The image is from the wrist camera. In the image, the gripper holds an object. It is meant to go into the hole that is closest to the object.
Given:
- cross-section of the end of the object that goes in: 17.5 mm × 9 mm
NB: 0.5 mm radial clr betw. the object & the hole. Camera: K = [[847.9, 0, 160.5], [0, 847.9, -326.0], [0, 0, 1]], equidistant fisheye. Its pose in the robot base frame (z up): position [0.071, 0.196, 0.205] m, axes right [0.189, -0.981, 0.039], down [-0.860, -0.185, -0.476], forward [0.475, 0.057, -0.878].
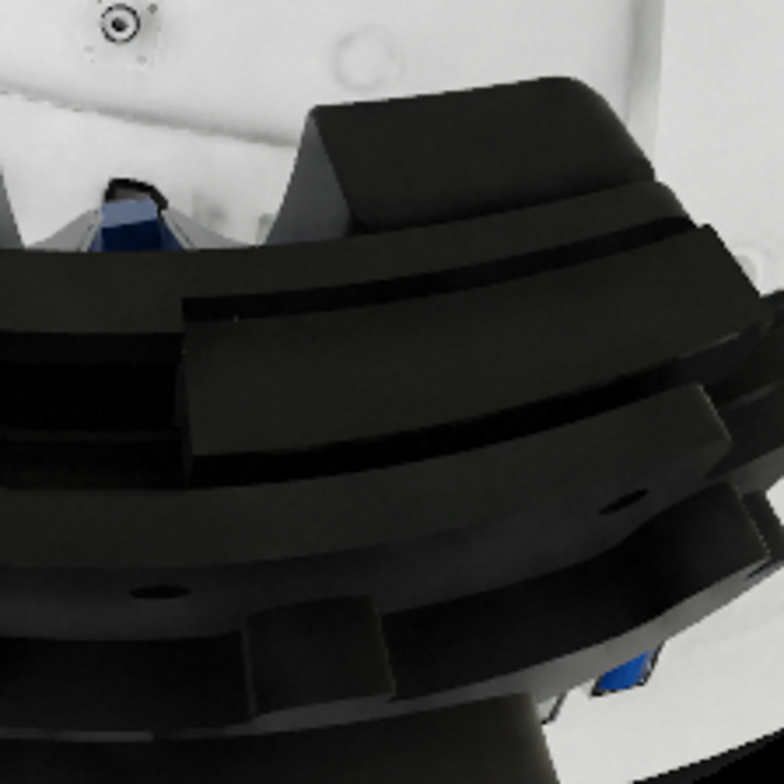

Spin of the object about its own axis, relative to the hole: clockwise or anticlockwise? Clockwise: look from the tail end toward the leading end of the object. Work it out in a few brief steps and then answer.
Across its leading end, its midline runs from (110, 241) to (154, 234)
Matched to the hole, that would run from (110, 234) to (154, 241)
So it's rolled about 22° anticlockwise
=> anticlockwise

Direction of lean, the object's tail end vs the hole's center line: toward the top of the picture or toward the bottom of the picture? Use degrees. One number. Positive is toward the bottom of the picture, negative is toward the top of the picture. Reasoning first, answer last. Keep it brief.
Leading end at (132, 238)
10 mm back along its center line: (133, 252)
If it were straight, that would be at (133, 246)
The difference has a component of 5.9 px toward the bottom of the picture
At about 4.8 px/mm, that's 5.9 / 4.8 = 1.2 mm
Its tail end leans asin(1.2 / 10) = 7° that way, so its leading end points toward the top of the picture
=> 7

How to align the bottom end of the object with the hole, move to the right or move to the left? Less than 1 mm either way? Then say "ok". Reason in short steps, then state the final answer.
Leading end at (132, 238), hole at (131, 231)
Gap along the axis ≈ 8.7 mm
Pushed straight in, it lands at (132, 231)
Its miss has a component of 1.3 px to the right
Scale that way ≈ 4.75 px/mm
Offset = 1.3 / 4.75 = 0.3 mm
=> ok

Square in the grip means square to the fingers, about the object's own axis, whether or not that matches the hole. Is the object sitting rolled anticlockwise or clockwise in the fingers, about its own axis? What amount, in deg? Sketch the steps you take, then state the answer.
Across its leading end, its midline runs from (110, 241) to (154, 234)
Square in the fingers, that would run from (110, 238) to (155, 237)
So it's rolled about 10° anticlockwise
=> anticlockwise, 10 degrees

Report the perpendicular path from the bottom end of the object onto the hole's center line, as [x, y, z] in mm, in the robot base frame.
[0.0, 0.3, 0.0]

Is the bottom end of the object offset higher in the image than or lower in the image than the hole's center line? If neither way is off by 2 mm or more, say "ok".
ok

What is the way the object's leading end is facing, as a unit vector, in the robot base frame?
[0.12, 0.03, -0.99]

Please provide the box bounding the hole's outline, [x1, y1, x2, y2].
[100, 187, 158, 271]

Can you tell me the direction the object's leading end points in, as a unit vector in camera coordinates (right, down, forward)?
[-0.05, 0.36, 0.93]

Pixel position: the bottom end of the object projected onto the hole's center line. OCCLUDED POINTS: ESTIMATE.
(131, 237)
